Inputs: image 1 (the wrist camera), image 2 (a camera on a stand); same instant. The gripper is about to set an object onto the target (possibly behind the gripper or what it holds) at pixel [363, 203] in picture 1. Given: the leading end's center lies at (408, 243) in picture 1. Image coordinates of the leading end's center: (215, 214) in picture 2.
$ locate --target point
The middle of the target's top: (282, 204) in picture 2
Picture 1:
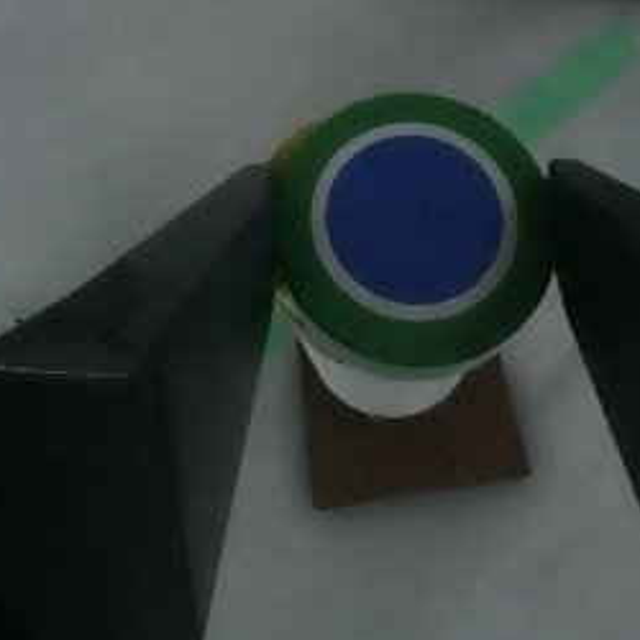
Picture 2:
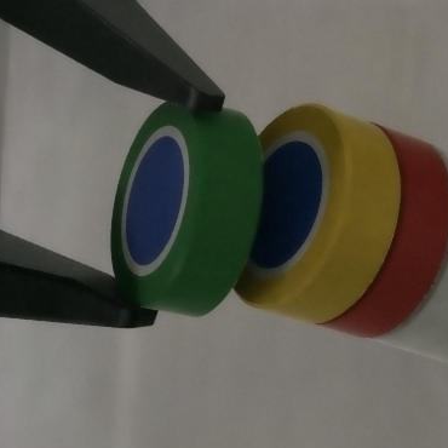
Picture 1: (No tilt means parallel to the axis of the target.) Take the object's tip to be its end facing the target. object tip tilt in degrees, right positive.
-5

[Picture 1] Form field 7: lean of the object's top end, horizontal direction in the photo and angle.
Right, 5°

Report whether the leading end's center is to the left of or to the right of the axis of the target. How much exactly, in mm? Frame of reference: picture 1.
right, 6 mm

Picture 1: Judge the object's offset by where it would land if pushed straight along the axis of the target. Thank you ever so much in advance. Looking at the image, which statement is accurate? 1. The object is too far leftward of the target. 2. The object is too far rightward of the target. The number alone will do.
2

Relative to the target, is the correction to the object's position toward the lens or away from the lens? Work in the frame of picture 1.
Away from the lens

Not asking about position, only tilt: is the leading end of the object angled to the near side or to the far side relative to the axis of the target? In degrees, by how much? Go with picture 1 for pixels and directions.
far side, 6 degrees

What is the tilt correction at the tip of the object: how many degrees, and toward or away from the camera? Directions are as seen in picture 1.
6° toward the camera
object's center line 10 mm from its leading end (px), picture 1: (412, 222)
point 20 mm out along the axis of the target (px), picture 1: (349, 144)
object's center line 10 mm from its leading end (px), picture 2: (168, 203)
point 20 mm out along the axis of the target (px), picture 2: (195, 175)
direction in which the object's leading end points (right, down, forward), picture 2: [0.87, 0.18, 0.46]
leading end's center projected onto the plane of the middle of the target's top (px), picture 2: (242, 222)
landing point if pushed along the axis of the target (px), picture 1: (410, 259)
